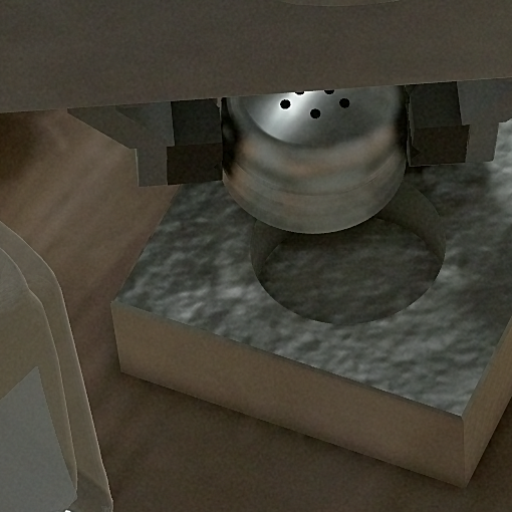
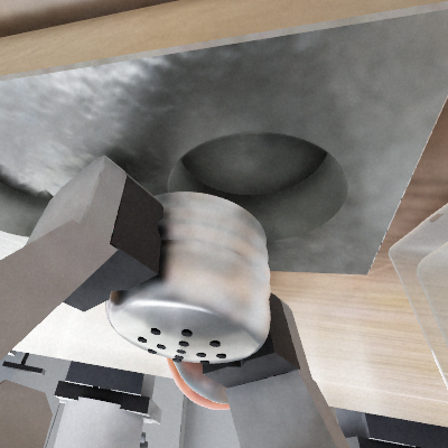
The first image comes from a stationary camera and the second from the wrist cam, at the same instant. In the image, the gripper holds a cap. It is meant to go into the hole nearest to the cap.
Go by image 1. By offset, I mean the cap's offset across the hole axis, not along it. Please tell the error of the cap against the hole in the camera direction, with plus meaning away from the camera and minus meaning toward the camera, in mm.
+18 mm
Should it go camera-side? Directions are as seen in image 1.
Yes.
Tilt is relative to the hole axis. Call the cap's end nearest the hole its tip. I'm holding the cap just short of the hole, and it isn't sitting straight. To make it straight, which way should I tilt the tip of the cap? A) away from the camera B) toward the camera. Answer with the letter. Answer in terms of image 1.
B
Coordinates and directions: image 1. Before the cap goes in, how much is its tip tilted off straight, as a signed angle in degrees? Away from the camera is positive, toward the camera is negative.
+3.5°
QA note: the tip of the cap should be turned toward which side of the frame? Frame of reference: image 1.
Right
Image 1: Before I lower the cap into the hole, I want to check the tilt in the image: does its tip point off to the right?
No
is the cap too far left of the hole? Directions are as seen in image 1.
yes
